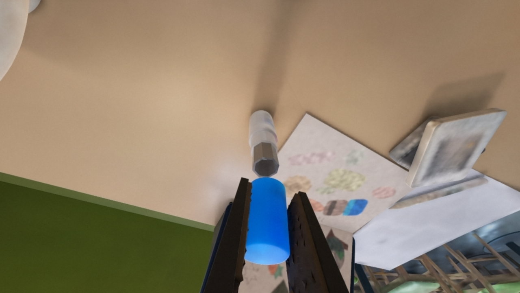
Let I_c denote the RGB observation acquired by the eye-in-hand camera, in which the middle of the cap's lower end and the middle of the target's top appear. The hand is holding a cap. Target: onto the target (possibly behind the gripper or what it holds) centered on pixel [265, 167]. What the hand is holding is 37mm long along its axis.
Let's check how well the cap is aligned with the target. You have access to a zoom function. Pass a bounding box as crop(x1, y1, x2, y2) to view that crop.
crop(200, 90, 370, 260)
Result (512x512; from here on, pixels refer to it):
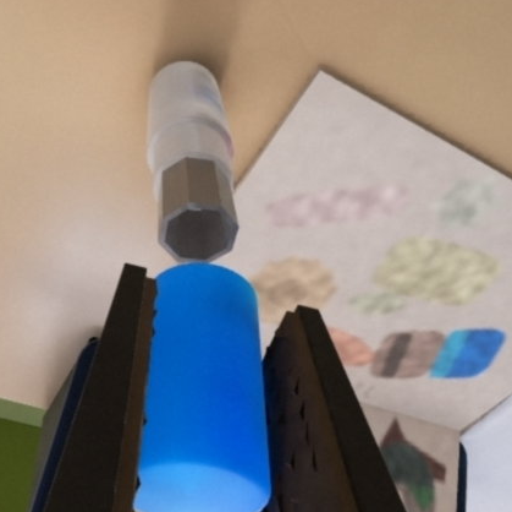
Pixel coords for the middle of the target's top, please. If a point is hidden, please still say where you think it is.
(198, 234)
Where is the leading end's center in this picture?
(200, 301)
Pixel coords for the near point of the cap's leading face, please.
(196, 261)
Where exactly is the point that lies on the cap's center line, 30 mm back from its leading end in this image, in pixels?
(193, 448)
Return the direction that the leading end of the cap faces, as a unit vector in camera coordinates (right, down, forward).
[0.07, -0.57, 0.82]
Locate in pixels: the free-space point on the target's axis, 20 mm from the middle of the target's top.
(205, 301)
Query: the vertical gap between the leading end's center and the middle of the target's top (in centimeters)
1.33 cm
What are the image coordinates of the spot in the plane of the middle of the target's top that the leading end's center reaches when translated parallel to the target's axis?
(196, 258)
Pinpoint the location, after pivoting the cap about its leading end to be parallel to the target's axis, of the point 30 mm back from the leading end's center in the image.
(214, 444)
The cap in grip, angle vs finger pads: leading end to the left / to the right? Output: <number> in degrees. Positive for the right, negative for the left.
0
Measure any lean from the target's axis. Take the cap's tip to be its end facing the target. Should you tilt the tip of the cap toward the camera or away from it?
away
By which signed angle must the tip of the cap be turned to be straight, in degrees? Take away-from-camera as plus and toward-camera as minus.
+2°
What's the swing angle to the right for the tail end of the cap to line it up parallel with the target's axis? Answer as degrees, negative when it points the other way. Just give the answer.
6
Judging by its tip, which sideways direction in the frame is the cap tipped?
Right
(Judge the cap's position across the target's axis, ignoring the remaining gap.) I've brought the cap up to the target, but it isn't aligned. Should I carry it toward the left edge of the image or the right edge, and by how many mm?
The right edge, 0.8 mm
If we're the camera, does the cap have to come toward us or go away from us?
toward us
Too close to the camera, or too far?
Too far.
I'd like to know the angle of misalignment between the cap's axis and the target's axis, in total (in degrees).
7°
